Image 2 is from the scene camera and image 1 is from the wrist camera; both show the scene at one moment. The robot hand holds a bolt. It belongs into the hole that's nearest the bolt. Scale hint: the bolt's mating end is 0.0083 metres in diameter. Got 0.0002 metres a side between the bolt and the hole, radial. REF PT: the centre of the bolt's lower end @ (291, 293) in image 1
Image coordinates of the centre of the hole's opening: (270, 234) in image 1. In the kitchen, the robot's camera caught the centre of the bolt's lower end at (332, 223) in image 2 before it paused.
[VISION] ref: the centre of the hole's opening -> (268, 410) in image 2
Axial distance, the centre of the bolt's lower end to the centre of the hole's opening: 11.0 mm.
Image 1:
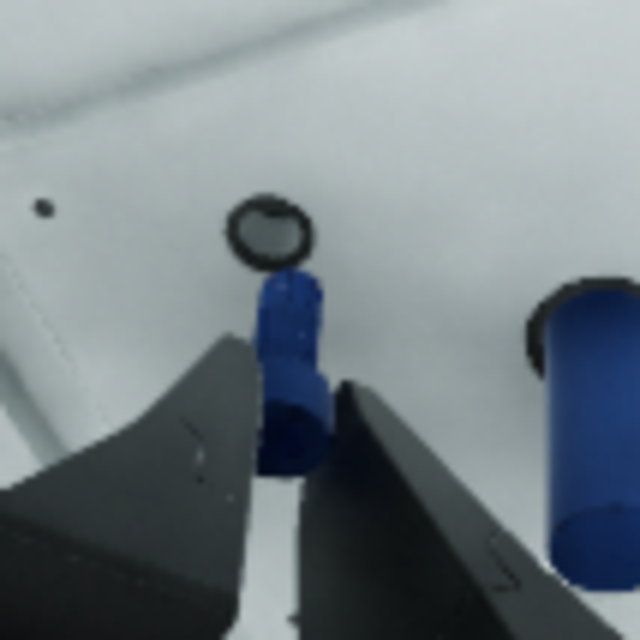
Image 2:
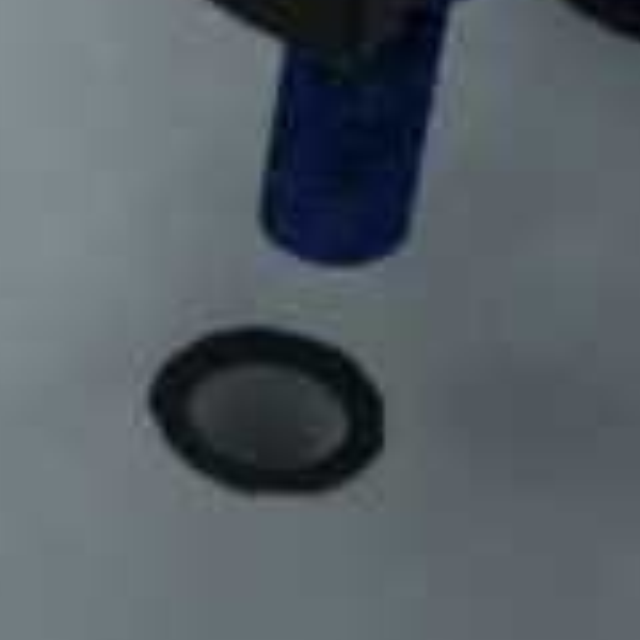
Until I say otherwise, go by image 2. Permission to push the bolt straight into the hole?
No. Tilt the bolt's tail end 4° toward the viewer, pivoting on its leading end. Shift the bolt 1.5 mm to the left and 4.3 mm toward the viewer. Then push it straight in.

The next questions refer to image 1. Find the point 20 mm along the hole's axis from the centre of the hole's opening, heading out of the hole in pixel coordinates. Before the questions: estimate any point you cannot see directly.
(247, 327)

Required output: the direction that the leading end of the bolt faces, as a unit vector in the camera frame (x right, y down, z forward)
[0.08, -0.49, 0.87]

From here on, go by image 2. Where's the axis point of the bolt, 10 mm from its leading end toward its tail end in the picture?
(358, 83)

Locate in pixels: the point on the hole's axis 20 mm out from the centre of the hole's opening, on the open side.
(316, 155)

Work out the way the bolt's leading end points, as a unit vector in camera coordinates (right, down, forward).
[-0.07, 0.71, 0.70]

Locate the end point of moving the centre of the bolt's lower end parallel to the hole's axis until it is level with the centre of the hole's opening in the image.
(306, 360)

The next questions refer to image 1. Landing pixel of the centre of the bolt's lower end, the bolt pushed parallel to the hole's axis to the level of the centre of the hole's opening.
(301, 243)

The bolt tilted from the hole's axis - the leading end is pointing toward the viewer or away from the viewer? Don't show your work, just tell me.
away

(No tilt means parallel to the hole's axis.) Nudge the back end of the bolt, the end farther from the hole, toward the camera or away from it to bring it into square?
Away from it
